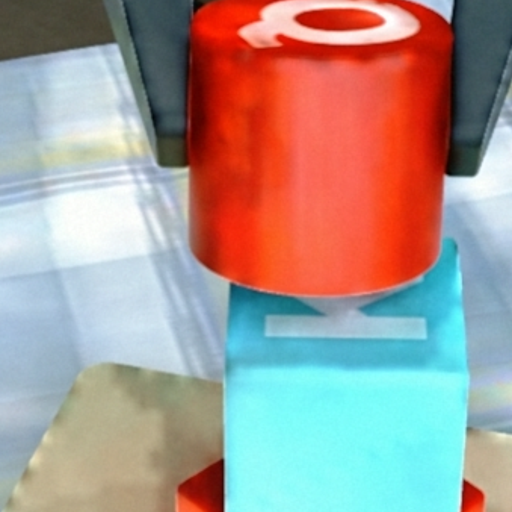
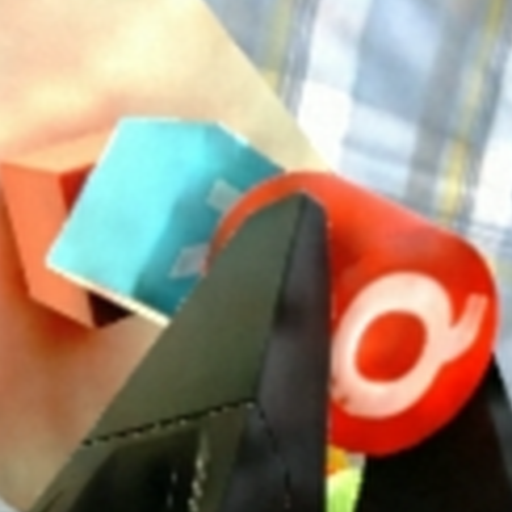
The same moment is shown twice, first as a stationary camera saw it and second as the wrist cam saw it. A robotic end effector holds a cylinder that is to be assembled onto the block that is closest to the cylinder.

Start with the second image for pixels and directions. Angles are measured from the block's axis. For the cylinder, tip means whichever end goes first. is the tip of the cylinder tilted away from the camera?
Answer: yes
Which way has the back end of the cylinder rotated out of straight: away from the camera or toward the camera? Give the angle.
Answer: Toward the camera, 4°
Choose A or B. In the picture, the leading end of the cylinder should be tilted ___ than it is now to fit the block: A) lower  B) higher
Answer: A
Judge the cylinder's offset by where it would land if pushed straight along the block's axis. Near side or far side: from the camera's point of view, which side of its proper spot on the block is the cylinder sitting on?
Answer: Far side
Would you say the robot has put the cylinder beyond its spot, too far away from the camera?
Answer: Yes
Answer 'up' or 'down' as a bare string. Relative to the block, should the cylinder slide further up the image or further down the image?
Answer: up
